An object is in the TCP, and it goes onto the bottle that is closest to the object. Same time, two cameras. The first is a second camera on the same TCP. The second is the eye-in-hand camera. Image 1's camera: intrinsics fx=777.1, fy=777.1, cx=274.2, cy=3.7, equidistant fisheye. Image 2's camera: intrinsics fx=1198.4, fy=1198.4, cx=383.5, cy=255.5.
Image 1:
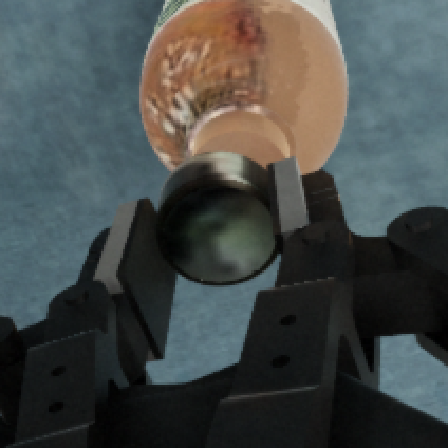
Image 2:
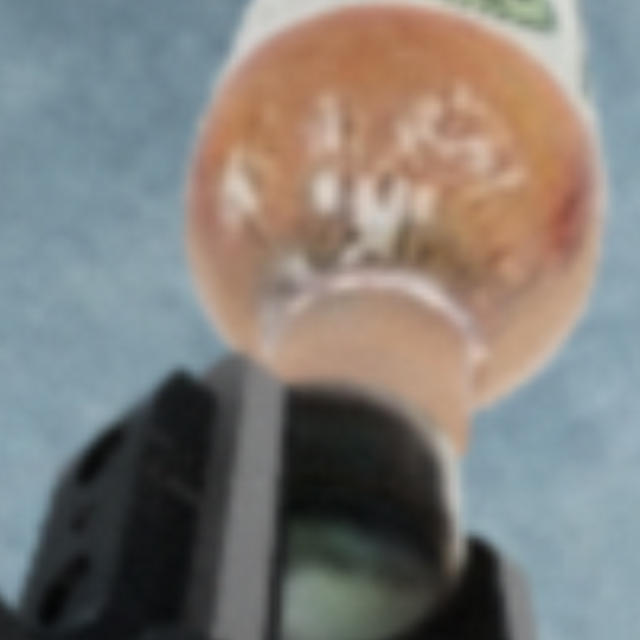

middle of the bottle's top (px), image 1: (238, 177)
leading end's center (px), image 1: (220, 205)
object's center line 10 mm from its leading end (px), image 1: (221, 227)
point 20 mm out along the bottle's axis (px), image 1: (236, 221)
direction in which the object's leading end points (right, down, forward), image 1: [-0.07, -0.26, 0.96]
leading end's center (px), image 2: (326, 473)
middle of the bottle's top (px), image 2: (362, 426)
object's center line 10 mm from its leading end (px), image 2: (321, 542)
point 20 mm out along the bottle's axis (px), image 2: (344, 551)
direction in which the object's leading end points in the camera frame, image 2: [0.01, -0.59, 0.80]
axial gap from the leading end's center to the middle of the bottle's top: 11.5 mm
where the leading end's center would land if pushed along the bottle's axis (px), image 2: (338, 405)
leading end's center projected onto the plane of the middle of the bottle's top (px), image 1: (222, 181)
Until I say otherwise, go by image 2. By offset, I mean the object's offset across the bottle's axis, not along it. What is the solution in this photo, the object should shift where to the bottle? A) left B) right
B
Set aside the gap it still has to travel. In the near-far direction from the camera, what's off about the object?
It's too near the camera.
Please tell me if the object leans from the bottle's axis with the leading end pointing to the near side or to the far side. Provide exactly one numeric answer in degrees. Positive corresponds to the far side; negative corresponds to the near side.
-1
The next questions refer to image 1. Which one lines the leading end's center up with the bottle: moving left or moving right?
right
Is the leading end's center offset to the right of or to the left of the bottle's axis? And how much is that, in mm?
4.0 mm left
